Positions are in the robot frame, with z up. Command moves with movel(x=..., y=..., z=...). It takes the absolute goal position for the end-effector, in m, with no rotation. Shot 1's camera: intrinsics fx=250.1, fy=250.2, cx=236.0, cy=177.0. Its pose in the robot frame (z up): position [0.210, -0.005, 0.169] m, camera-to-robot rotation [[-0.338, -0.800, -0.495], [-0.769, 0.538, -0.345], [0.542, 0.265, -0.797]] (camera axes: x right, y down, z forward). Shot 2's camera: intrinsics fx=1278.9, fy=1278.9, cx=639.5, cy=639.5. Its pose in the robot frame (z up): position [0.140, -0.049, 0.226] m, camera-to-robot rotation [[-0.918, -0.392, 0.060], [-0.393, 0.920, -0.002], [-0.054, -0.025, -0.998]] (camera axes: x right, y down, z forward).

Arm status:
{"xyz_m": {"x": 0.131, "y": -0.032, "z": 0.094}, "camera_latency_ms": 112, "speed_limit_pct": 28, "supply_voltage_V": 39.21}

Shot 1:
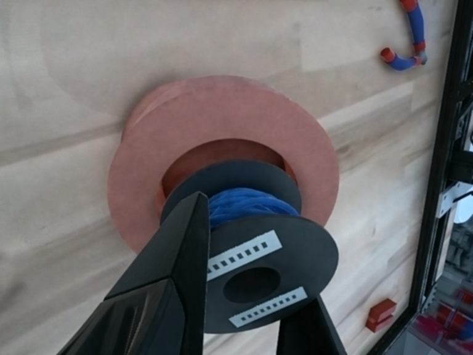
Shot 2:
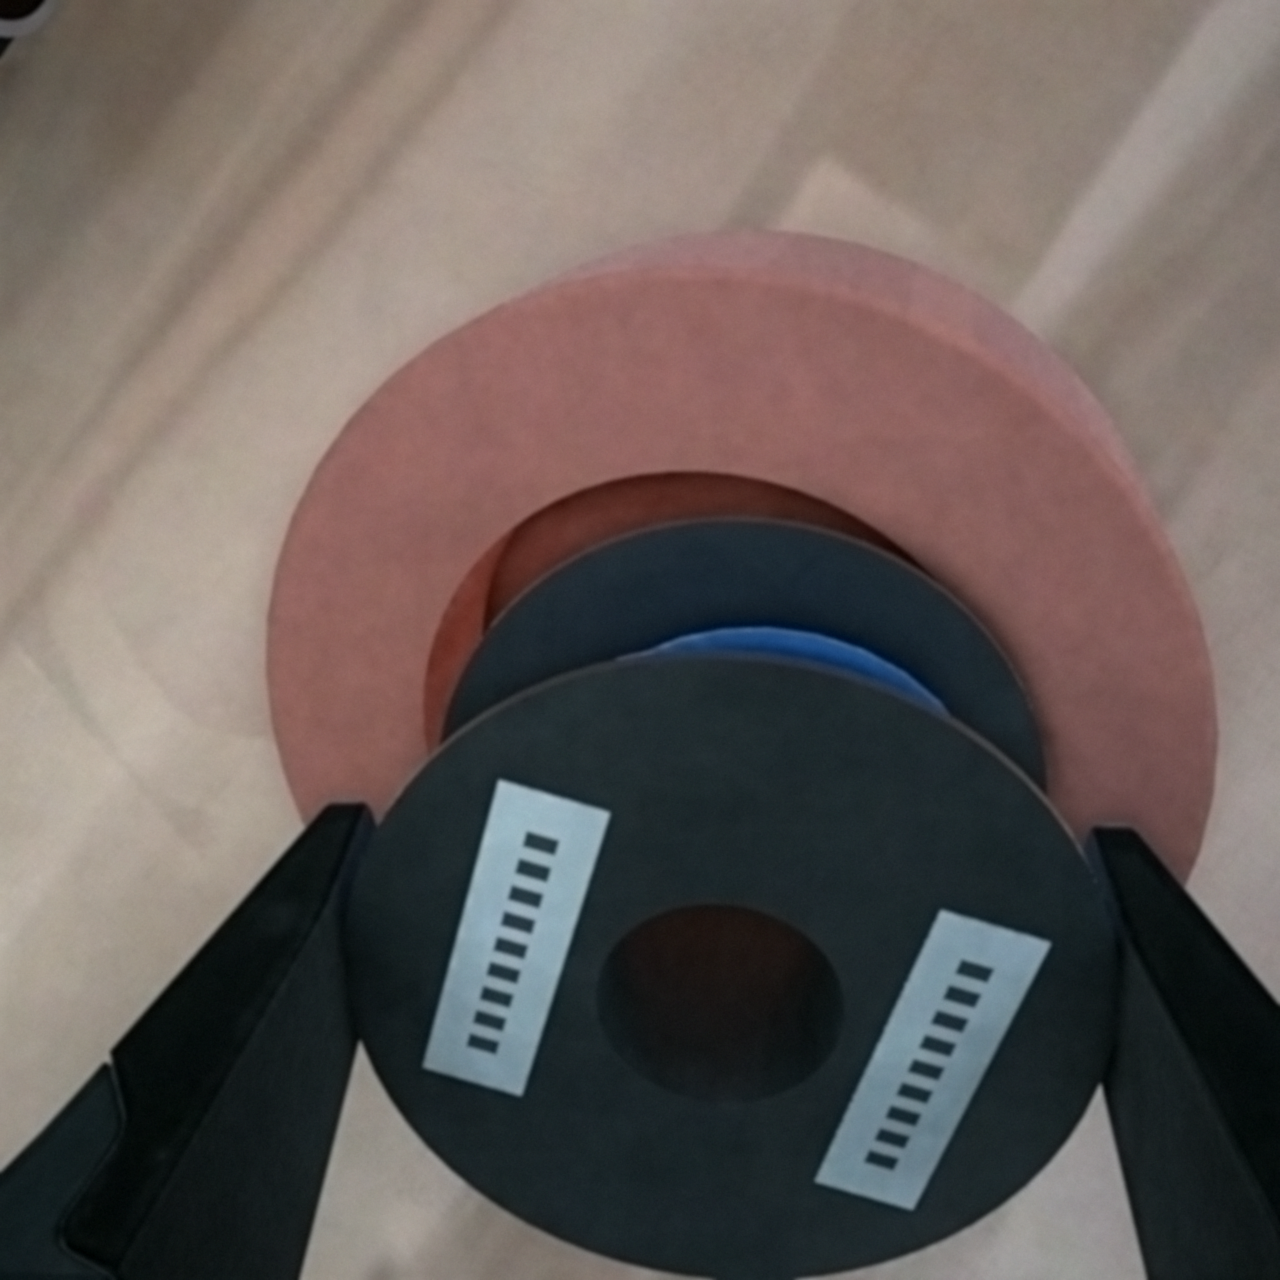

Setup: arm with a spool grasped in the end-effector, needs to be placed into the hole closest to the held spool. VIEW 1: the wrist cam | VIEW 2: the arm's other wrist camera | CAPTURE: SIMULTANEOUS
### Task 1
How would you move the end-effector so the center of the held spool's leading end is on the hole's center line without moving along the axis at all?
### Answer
movel(x=0.136, y=-0.032, z=0.094)
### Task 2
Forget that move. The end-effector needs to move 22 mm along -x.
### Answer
movel(x=0.109, y=-0.032, z=0.094)
